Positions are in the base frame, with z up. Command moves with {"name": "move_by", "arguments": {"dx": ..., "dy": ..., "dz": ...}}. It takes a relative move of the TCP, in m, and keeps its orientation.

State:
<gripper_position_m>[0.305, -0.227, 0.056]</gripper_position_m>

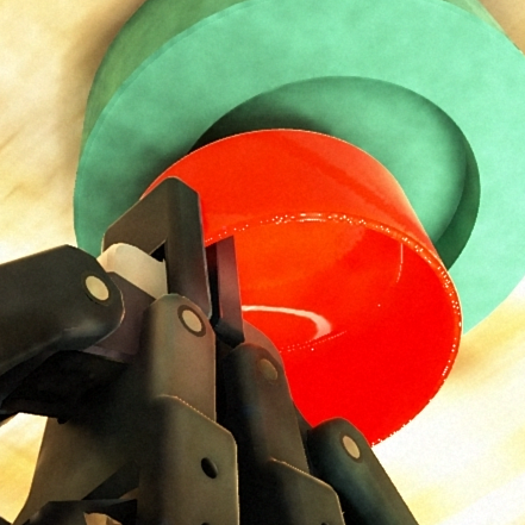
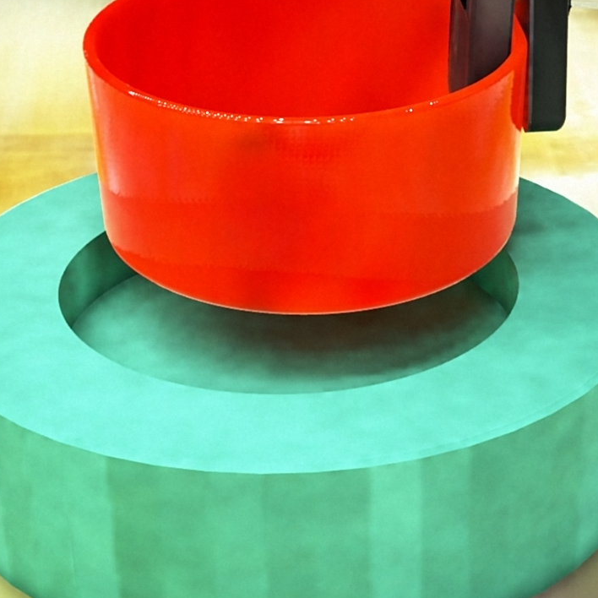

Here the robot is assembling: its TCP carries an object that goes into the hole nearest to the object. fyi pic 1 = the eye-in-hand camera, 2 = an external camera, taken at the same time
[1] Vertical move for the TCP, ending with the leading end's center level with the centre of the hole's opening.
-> {"name": "move_by", "arguments": {"dx": 0.000, "dy": 0.000, "dz": -0.004}}
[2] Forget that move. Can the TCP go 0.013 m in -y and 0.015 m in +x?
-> {"name": "move_by", "arguments": {"dx": 0.015, "dy": -0.013, "dz": 0.000}}
